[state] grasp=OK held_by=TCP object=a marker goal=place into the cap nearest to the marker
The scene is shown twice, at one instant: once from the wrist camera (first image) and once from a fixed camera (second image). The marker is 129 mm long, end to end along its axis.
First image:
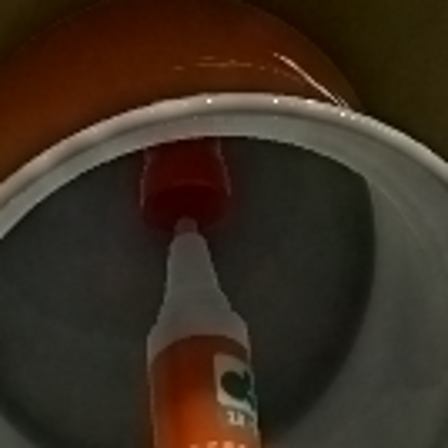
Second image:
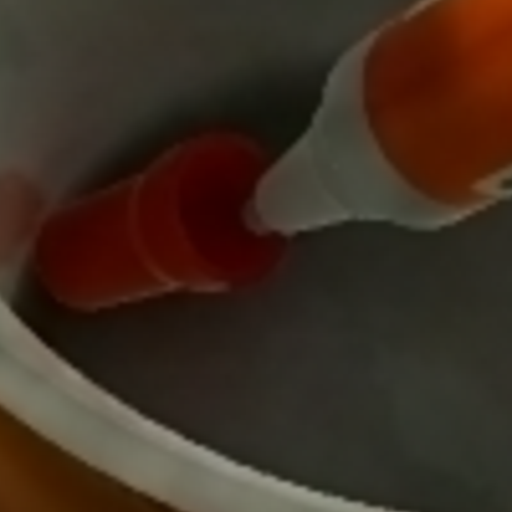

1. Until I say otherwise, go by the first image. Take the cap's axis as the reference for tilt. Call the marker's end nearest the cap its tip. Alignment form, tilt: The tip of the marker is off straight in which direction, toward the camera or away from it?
The tip is off straight by 10° away from the camera.

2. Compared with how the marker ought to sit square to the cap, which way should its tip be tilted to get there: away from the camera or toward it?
Toward it

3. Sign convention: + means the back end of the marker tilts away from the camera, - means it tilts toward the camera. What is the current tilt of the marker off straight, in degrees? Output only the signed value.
-10

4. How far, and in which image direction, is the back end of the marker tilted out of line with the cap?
2° to the right

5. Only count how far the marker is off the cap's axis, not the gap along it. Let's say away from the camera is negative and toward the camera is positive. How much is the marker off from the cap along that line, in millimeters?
-2.3 mm
